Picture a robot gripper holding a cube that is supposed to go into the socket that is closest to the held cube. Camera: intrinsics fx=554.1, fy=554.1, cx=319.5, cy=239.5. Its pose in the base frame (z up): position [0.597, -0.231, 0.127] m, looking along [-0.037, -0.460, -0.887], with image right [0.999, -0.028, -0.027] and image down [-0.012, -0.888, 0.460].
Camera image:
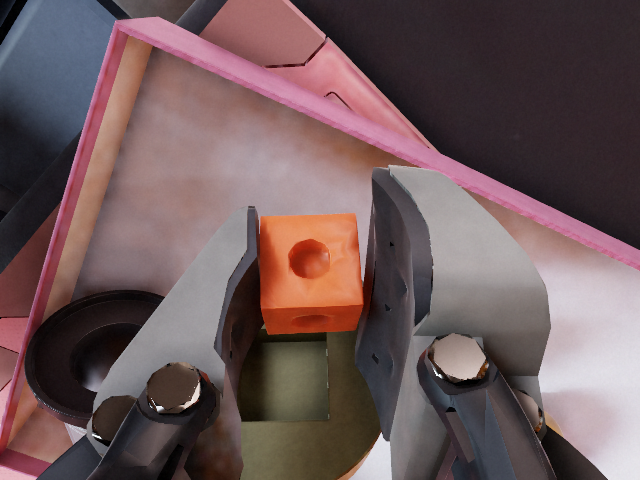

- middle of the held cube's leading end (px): (309, 290)
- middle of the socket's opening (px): (281, 372)
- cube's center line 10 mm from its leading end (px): (310, 275)
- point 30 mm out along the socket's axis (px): (272, 334)
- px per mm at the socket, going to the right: 4.0
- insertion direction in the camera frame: [0.00, 0.47, 0.88]
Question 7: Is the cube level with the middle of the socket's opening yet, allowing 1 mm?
no
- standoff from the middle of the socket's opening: 21.6 mm
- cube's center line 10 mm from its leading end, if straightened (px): (309, 272)
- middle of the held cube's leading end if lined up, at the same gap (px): (275, 347)
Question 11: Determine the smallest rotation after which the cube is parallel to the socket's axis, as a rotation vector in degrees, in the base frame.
[-4, -1, 1]
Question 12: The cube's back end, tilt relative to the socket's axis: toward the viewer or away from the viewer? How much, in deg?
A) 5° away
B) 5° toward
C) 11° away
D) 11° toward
B
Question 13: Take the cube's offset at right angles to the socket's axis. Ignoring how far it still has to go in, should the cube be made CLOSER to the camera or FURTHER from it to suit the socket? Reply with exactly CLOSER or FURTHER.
CLOSER
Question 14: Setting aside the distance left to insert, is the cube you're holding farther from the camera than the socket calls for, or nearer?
Farther
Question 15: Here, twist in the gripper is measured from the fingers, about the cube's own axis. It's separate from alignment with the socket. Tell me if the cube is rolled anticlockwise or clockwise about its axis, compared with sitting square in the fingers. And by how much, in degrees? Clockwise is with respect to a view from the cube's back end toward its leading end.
1° anticlockwise
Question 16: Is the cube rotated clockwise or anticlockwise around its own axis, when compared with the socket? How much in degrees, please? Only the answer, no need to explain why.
2° anticlockwise
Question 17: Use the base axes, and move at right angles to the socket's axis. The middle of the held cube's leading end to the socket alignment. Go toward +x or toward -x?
-x
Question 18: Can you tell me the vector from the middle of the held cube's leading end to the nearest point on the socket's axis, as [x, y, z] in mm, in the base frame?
[-7.4, -7.3, 11.1]
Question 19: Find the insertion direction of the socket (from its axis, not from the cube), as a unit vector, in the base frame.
[-0.03, -0.82, -0.57]
